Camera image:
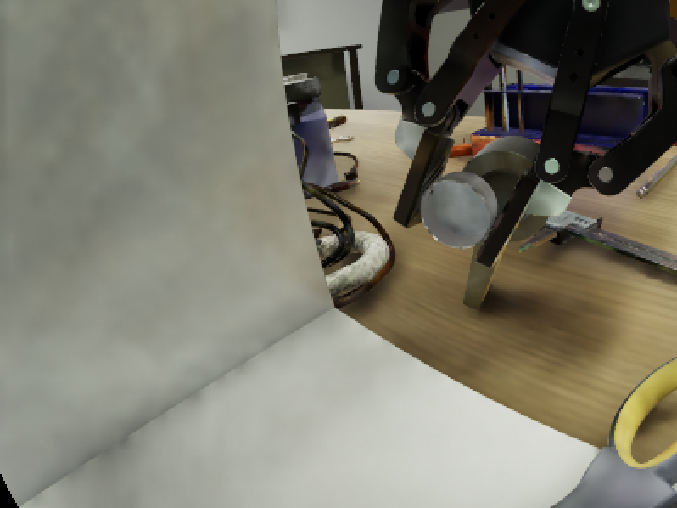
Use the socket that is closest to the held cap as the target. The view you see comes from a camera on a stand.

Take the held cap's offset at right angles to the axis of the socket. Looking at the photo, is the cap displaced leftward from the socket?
Yes
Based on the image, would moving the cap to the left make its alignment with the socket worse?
Yes
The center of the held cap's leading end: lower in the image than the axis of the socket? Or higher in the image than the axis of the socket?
Higher
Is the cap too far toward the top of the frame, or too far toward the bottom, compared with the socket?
Too far toward the top
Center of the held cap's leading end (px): [464, 203]
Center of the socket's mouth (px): [502, 198]
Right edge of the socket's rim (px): [532, 200]
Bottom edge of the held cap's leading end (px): [467, 235]
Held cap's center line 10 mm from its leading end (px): [455, 214]
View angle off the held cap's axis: 30 deg
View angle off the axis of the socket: 27 deg
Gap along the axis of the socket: 34 mm
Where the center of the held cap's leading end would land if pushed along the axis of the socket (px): [488, 175]
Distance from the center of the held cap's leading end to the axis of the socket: 13 mm
